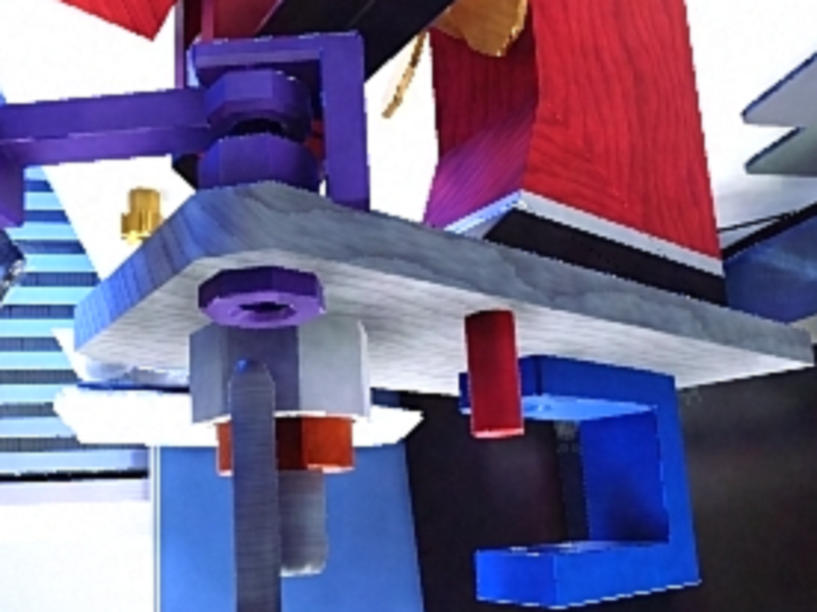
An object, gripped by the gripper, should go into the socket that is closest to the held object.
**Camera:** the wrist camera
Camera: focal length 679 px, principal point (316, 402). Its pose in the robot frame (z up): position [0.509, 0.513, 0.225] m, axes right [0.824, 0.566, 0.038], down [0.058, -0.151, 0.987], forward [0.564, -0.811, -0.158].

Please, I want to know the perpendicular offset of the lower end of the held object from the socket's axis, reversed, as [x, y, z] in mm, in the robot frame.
[-0.4, 5.0, 0.0]
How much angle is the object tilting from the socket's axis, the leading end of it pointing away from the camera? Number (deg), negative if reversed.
0
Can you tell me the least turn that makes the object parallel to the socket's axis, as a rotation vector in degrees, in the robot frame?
[0, -1, 0]
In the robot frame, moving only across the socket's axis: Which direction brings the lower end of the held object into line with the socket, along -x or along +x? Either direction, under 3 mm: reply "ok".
ok
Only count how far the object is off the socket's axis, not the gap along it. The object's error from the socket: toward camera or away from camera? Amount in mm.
Away from camera, 4.5 mm.
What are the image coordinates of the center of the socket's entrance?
(262, 312)
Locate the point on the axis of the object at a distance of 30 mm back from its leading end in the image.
(256, 554)
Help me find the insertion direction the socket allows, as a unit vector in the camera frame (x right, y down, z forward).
[-0.04, -0.99, 0.16]
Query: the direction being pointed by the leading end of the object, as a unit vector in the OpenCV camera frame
[-0.05, -0.99, 0.15]
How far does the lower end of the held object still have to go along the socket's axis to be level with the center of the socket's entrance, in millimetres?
6.6 mm
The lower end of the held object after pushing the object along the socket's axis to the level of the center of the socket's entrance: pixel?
(249, 320)
